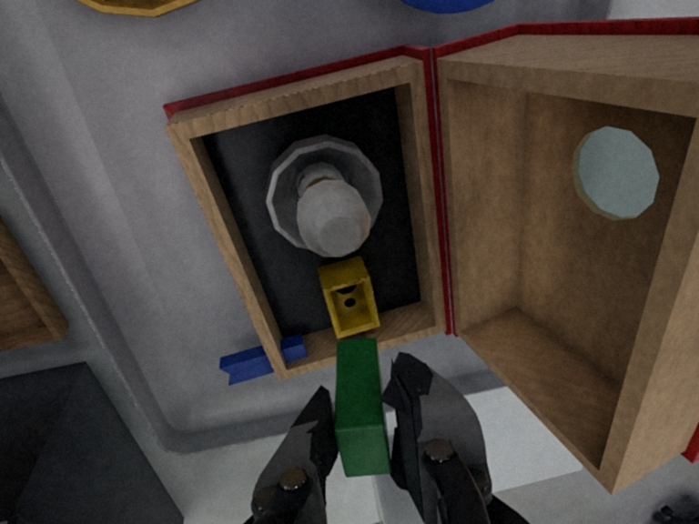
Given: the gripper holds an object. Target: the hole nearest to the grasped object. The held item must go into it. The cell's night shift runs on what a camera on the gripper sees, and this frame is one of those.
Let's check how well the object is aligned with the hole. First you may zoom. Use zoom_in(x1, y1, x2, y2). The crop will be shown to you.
zoom_in(200, 200, 470, 470)
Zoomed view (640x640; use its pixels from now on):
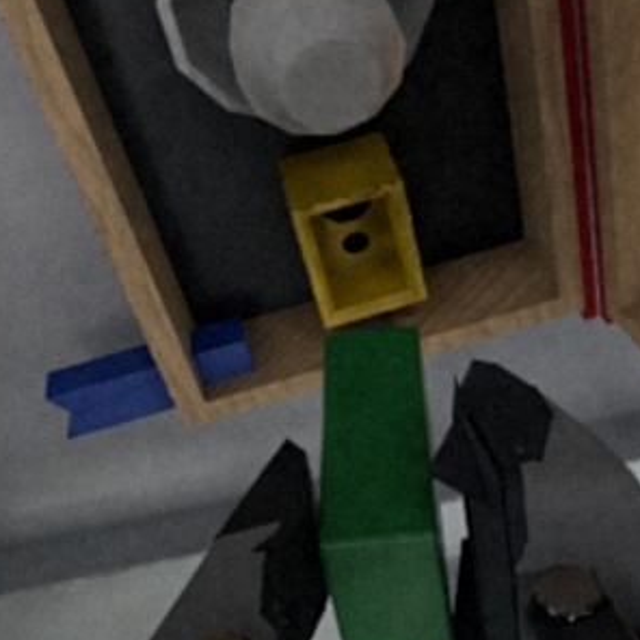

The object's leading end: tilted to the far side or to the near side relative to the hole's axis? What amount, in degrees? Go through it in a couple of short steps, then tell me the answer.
If it were straight, the object would be seen about 46° from end-on
It's seen about 42° from end-on
Its back end leans 46 - 42 = 4° to the near side, so its leading end points to the far side
Final answer: far side, 4°

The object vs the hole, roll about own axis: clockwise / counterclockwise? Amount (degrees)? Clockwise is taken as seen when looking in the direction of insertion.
clockwise, 4°

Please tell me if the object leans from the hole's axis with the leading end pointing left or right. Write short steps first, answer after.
Leading end at (378, 357)
50 mm back along its center line: (386, 563)
If it were straight, that would be at (444, 565)
The difference has a component of 53.6 px left
At about 6.02 px/mm, that's 53.6 / 6.02 = 8.9 mm
Its back end leans asin(8.9 / 50) = 10° that way, so its leading end points right
Final answer: right

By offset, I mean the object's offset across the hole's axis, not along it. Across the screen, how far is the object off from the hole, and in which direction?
3.5 mm to the left

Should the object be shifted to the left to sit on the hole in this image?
No

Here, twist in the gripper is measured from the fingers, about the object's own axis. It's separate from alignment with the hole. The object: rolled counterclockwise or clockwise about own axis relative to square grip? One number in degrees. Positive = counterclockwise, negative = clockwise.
-1

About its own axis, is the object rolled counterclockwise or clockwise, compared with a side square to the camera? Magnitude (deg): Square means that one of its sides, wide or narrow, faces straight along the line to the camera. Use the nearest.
counterclockwise, 6°

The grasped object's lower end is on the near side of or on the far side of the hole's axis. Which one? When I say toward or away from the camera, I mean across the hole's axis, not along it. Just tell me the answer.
near side
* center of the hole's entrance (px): (362, 258)
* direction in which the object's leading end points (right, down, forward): [-0.01, -0.49, 0.87]
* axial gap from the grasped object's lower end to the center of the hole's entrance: 34.4 mm
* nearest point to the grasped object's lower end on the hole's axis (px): (395, 356)
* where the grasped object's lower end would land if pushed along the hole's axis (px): (347, 257)
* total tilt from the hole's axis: 11°
